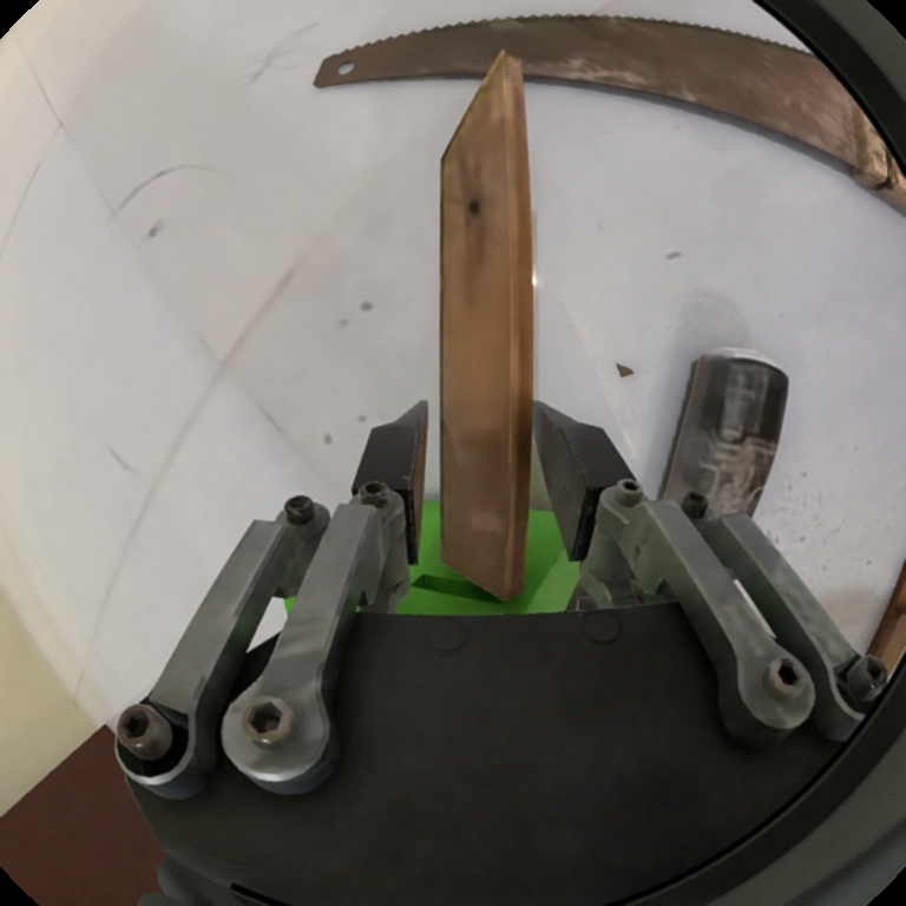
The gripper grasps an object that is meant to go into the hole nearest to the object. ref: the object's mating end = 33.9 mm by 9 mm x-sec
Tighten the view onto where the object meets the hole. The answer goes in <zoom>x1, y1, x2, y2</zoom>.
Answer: <zoom>230, 270, 700, 740</zoom>
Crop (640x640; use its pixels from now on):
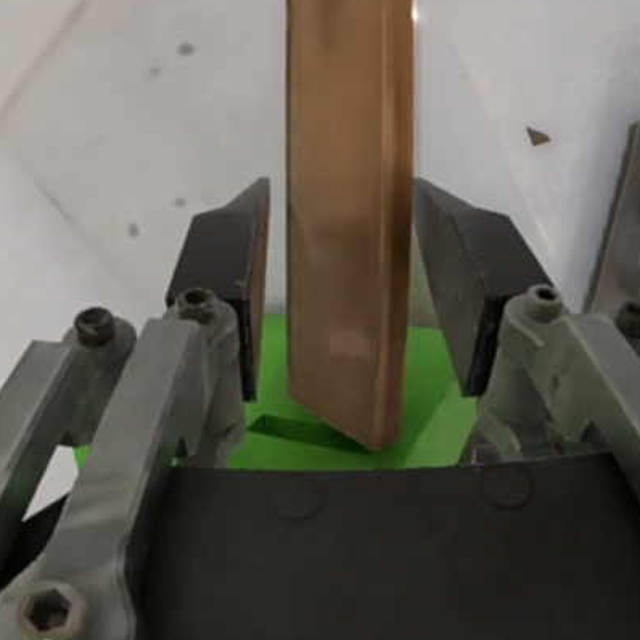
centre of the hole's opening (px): x=312, y=433
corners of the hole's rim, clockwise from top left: x=243, y=430, x=263, y=413, x=384, y=435, x=369, y=456
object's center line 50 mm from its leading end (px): x=344, y=220
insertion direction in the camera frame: [0.06, 0.98, 0.20]
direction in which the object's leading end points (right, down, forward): [0.00, 0.98, 0.18]
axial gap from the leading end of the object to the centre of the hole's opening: 3.7 mm
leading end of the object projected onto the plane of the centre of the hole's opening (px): x=340, y=433
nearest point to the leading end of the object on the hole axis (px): x=311, y=421
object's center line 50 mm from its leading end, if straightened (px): x=330, y=221
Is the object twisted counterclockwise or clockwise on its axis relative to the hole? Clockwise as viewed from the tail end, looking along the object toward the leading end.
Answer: clockwise
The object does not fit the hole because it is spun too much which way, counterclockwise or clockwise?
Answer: clockwise
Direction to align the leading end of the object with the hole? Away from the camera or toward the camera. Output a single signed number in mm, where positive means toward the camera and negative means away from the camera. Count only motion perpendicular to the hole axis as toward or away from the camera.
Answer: -0.4
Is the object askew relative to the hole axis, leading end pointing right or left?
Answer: left
